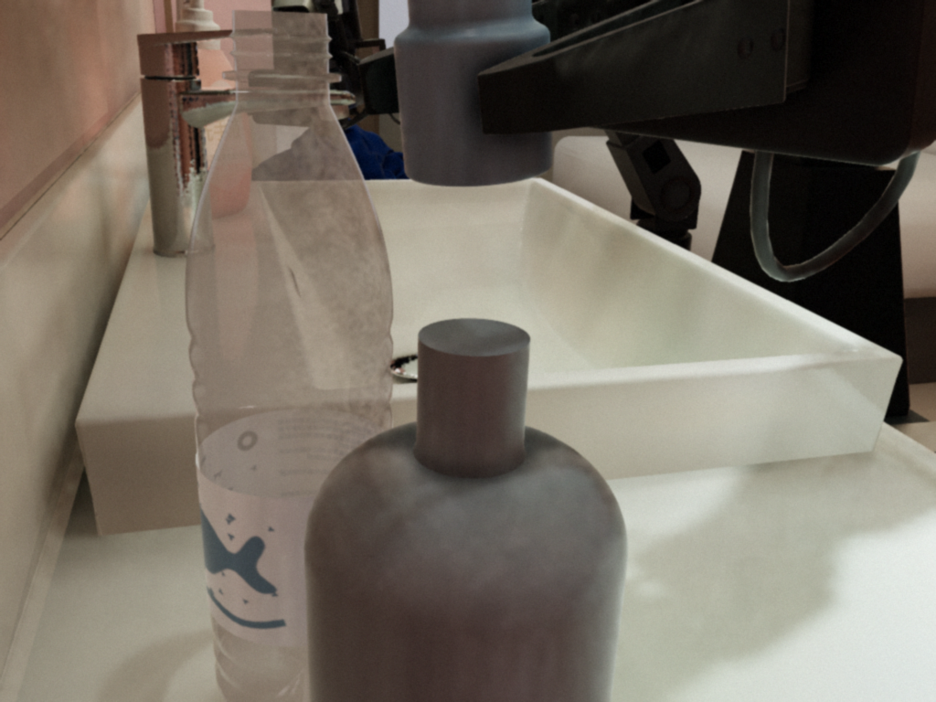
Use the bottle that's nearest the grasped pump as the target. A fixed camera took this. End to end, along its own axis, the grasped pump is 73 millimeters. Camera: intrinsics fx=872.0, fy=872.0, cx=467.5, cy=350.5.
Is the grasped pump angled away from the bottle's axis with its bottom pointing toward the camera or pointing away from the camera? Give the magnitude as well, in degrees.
away, 3 degrees
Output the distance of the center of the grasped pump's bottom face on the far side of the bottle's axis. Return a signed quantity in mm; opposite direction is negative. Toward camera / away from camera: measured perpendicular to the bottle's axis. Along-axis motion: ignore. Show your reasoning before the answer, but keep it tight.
Bottom at (478, 170), bottle at (474, 336)
Gap along the axis ≈ 33.9 mm
Pushed straight on, it lands at (472, 329)
Its miss has a component of 6.1 px away from the camera
Scale that way ≈ 1.57 px/mm
Offset = 6.1 / 1.57 = 3.9 mm
Answer: +3.9
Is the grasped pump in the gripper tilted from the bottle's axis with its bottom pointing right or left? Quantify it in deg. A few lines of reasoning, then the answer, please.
Bottom at (478, 170)
30 mm back along its center line: (469, 10)
If it were straight, that would be at (484, 9)
The difference has a component of 14.9 px left
At about 5.33 px/mm, that's 14.9 / 5.33 = 2.8 mm
Its back end leans asin(2.8 / 30) = 5° that way, so its bottom points right
Answer: right, 5 degrees
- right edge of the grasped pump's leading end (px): (552, 166)
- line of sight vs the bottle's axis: 70 degrees
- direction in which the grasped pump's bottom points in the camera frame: [0.06, 0.91, 0.40]
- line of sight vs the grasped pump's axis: 78 degrees
